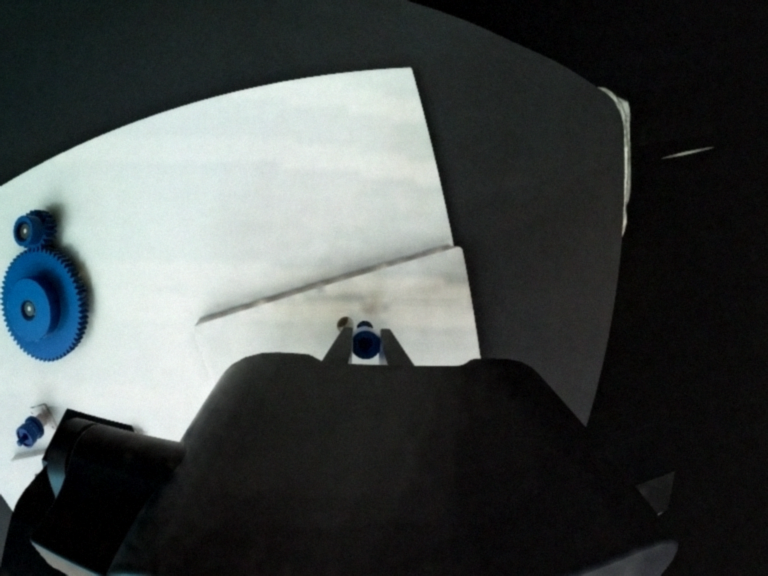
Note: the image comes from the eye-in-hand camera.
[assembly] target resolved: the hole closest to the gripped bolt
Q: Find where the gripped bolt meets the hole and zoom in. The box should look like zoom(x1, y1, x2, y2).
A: zoom(340, 270, 440, 370)
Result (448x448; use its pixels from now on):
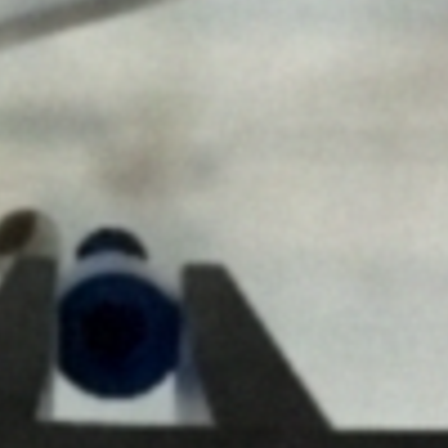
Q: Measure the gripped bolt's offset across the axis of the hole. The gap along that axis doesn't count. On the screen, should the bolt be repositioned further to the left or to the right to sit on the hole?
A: It should be repositioned further to the left.
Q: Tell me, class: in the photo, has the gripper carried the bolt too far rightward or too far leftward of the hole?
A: It has carried it too far rightward.
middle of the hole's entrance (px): (26, 247)
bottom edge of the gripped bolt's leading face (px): (111, 298)
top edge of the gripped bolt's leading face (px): (110, 226)
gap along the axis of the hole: 0.008 m
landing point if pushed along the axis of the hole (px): (91, 245)
